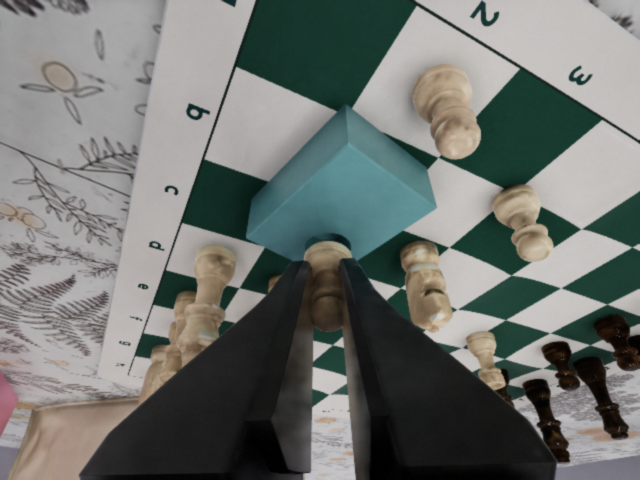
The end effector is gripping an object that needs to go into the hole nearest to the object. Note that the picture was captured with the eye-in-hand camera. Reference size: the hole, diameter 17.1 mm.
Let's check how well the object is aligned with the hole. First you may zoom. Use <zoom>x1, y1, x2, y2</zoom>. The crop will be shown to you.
<zoom>230, 180, 420, 370</zoom>
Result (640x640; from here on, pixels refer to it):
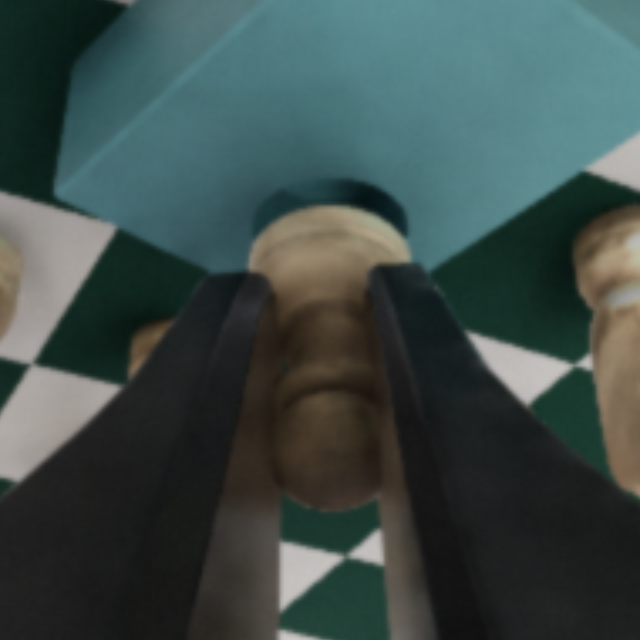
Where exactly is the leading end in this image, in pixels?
(330, 264)
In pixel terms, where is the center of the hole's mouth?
(329, 229)
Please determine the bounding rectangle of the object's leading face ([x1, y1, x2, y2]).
[248, 203, 411, 321]
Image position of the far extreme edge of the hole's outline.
(330, 276)
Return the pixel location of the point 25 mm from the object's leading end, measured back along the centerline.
(332, 463)
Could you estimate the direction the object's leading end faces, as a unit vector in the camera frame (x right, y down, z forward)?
[0.01, -0.66, 0.75]
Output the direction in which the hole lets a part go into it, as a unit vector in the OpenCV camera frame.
[0.00, -0.77, 0.64]
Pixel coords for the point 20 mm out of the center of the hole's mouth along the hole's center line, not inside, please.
(332, 385)
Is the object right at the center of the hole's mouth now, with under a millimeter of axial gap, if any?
No
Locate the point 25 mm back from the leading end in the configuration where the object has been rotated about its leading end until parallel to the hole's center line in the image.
(334, 487)
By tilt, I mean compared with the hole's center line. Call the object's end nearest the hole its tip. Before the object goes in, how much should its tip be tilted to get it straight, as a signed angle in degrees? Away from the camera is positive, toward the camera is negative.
-9°
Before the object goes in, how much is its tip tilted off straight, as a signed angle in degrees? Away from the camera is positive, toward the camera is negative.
+9°
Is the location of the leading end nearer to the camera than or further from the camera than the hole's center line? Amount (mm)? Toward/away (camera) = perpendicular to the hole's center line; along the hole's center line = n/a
Nearer, 6 mm
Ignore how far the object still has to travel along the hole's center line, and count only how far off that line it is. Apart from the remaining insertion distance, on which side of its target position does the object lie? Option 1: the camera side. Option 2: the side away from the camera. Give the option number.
1
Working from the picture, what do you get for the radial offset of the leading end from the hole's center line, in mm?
6 mm
